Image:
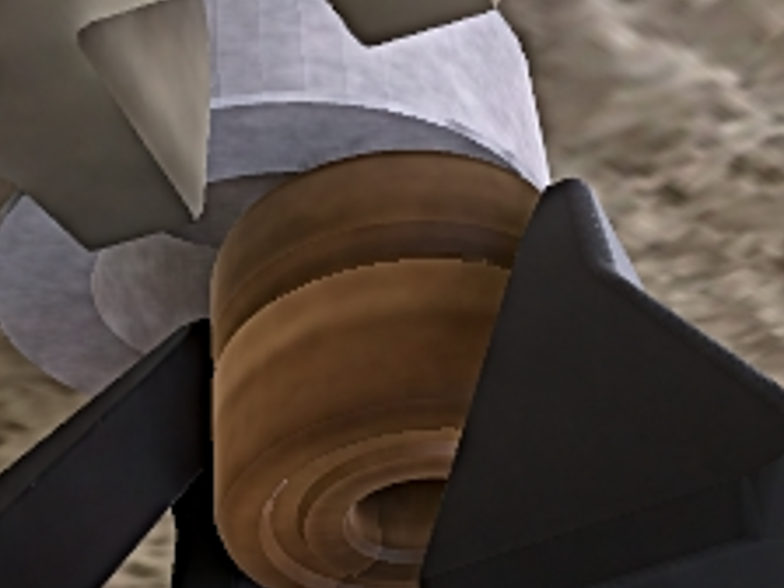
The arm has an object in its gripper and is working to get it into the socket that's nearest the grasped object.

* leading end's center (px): (393, 264)
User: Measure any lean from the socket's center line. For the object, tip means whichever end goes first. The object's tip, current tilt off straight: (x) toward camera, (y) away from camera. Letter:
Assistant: y
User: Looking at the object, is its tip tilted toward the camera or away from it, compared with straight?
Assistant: away
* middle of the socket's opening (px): (275, 282)
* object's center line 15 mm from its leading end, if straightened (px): (410, 410)
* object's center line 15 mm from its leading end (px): (409, 403)
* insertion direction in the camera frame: [-0.09, -0.72, 0.68]
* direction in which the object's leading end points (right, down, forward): [-0.08, -0.67, 0.74]
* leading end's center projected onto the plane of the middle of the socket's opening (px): (390, 240)
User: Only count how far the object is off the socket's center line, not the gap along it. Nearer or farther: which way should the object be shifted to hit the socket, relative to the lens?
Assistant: Farther
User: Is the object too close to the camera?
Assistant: Yes.
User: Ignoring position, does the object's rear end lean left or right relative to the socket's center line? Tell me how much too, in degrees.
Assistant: left, 0.2°
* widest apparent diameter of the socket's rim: 365 px
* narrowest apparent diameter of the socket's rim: 203 px
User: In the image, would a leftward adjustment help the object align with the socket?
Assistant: Yes
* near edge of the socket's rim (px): (261, 173)
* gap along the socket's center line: 2.7 mm
